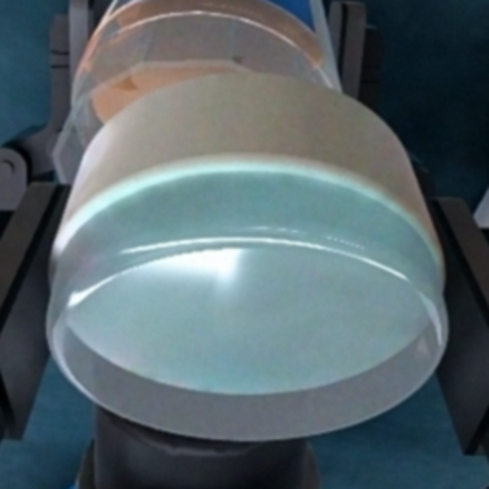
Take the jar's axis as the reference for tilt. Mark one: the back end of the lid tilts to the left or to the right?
right

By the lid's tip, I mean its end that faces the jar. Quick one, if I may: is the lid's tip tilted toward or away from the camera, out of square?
Toward

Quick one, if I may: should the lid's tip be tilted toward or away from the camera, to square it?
Away

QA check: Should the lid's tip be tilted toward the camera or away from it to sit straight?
The tip should be tilted 3° away from the camera.

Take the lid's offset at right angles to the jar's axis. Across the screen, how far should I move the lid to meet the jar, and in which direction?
9.7 mm to the left

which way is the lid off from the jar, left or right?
right

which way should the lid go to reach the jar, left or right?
left

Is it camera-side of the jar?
No.
